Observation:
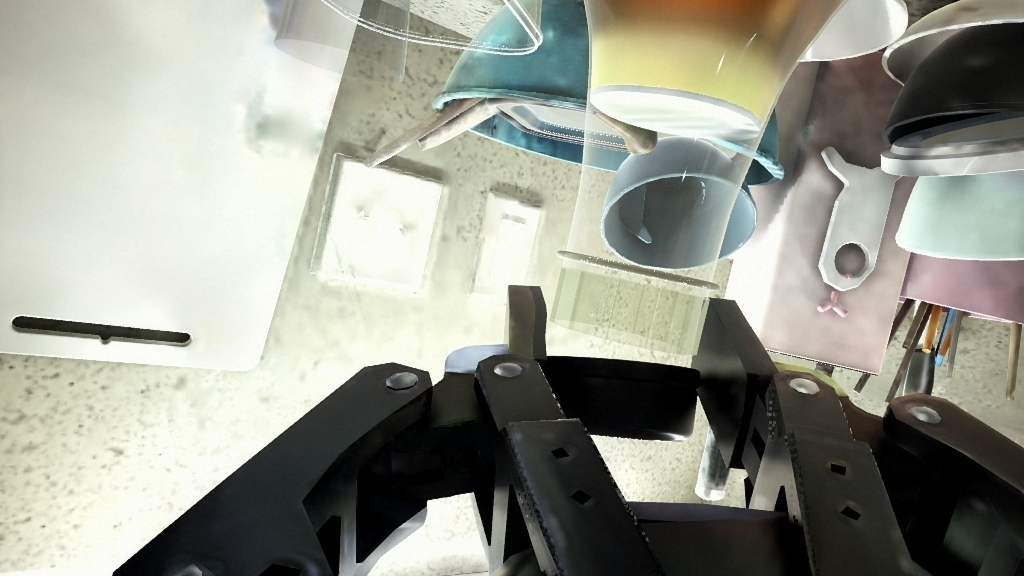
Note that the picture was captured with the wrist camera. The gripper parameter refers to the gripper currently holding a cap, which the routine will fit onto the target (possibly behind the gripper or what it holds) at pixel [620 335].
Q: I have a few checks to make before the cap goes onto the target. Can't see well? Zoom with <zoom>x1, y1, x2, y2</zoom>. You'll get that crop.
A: <zoom>540, 200, 860, 520</zoom>
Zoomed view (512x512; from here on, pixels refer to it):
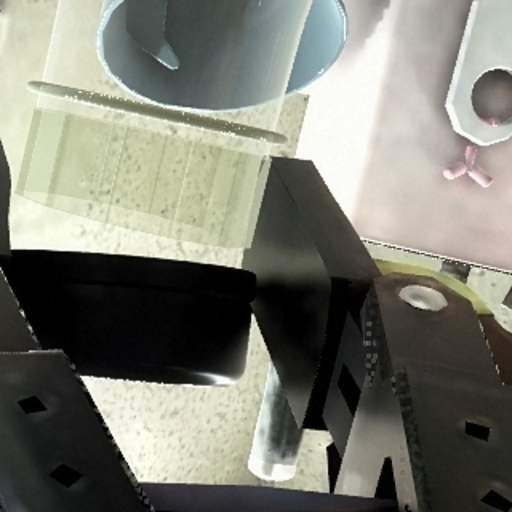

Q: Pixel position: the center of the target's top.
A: [128, 217]

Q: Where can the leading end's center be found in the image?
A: [117, 263]

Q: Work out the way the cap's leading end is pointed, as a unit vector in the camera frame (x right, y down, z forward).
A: [0.09, -0.98, 0.16]

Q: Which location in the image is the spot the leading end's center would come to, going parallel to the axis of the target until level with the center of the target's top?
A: [128, 217]

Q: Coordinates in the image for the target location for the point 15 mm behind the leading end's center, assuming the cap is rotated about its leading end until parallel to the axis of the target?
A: [94, 362]

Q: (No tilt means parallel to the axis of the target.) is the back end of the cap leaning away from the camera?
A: no

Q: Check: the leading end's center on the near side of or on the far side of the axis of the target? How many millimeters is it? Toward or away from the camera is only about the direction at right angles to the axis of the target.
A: Unclear from this view: probably between 8.0 mm to the near side and 4.0 mm to the far side. I'd look again from closer, or from another side.

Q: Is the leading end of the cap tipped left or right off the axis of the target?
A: left

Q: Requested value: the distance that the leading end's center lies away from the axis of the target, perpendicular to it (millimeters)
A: 0.3 mm
